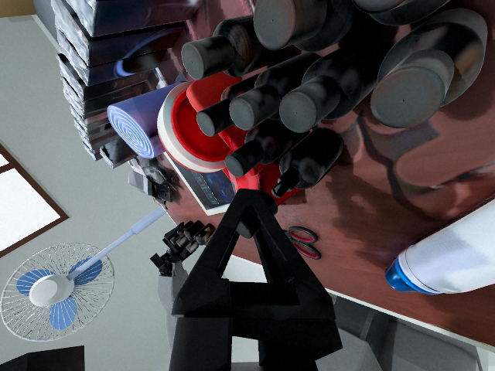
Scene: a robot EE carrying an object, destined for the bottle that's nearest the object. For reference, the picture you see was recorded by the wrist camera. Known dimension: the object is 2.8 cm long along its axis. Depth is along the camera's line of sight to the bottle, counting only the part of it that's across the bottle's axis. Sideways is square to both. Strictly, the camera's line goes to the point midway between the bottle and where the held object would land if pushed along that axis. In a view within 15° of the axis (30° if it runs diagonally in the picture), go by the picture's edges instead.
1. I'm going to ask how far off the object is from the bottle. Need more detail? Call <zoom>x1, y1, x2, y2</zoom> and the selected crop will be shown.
<zoom>210, 150, 310, 250</zoom>
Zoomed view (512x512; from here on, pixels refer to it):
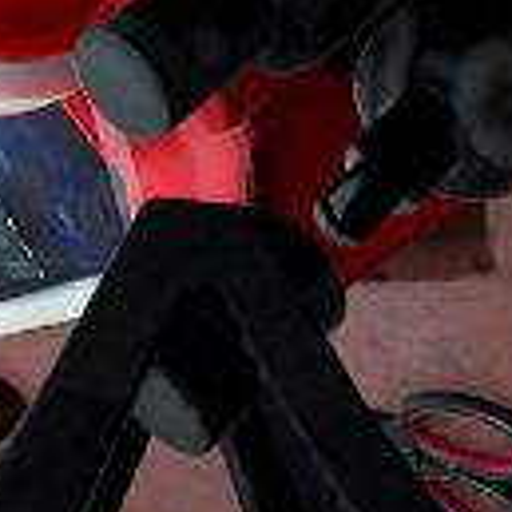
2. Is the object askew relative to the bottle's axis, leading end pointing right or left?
Right
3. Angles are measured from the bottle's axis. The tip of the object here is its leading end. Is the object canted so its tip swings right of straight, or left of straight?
Right
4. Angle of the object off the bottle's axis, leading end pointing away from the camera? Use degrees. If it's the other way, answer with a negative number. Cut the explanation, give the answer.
0
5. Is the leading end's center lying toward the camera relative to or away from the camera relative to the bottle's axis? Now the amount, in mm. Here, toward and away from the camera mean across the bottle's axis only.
0 mm
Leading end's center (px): (290, 269)
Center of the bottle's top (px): (338, 222)
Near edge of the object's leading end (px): (319, 239)
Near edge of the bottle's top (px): (351, 209)
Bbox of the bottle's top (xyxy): [313, 196, 364, 247]
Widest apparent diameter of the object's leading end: 148 px
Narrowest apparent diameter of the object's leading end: 79 px
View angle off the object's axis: 57 degrees
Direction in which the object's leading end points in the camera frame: [0.68, -0.52, 0.52]
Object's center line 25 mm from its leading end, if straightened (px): (175, 386)
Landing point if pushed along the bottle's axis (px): (336, 222)
